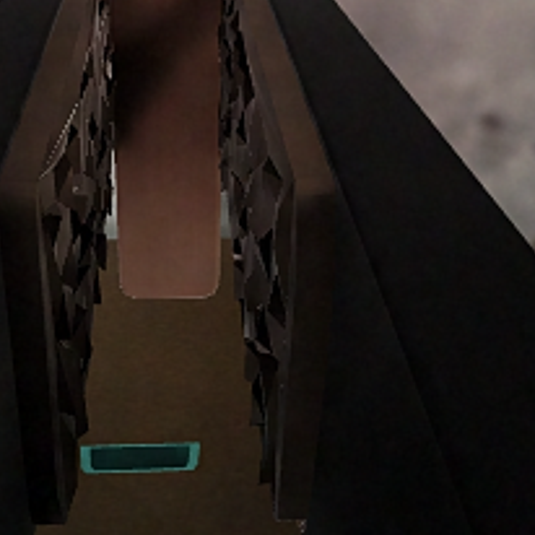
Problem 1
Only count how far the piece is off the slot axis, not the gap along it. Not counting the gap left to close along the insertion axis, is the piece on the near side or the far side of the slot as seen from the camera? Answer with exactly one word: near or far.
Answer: near
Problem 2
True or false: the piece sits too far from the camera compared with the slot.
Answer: False
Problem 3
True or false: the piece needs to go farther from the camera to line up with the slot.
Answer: True
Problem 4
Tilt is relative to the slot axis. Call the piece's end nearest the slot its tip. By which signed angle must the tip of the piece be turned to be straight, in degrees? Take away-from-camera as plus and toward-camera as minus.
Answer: +4°
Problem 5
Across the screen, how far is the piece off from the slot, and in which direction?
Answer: 4.0 mm to the right
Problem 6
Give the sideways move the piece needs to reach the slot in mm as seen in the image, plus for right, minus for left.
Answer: -4.0 mm
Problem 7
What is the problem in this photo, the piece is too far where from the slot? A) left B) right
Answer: B
